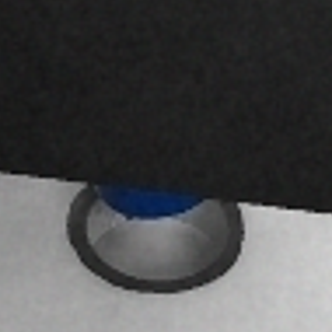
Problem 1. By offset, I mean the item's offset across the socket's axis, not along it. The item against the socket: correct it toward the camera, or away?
toward the camera
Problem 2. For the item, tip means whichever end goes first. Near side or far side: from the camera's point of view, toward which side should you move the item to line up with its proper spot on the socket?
Near side
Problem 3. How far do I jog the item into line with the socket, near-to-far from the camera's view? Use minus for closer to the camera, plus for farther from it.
-5 mm
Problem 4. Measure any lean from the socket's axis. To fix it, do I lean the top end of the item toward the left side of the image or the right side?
Right side
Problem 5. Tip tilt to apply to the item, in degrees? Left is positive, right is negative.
+13°
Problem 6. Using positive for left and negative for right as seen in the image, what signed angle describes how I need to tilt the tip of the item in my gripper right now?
13°
